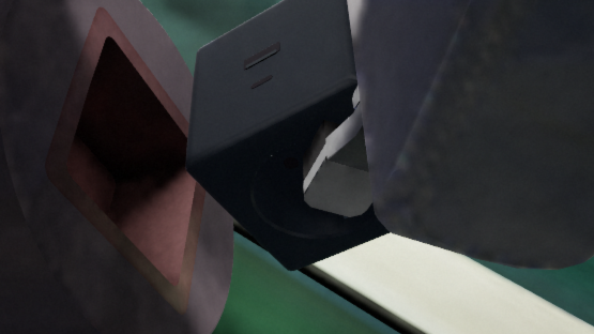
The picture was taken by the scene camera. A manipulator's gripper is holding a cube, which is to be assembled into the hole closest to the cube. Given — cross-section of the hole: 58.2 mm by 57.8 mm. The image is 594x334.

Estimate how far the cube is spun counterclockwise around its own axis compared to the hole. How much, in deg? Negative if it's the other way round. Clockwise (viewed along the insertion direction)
0

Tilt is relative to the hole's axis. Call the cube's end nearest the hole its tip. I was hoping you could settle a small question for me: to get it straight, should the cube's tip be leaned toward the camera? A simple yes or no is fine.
Yes

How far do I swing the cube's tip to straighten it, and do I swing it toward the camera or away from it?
2°, toward the camera

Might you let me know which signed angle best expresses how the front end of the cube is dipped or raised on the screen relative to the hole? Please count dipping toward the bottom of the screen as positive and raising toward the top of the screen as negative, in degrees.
+9°

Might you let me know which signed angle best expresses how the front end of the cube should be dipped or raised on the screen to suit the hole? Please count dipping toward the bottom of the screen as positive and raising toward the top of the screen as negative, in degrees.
-9°

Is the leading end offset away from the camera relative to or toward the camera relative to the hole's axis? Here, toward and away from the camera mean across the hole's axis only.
away

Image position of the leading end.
[238, 163]

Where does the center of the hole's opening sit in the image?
[142, 161]

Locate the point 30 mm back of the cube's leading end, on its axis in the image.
[319, 124]

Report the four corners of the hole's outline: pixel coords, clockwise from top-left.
[107, 30], [200, 155], [177, 290], [63, 169]

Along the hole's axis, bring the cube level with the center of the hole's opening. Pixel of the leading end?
[181, 179]
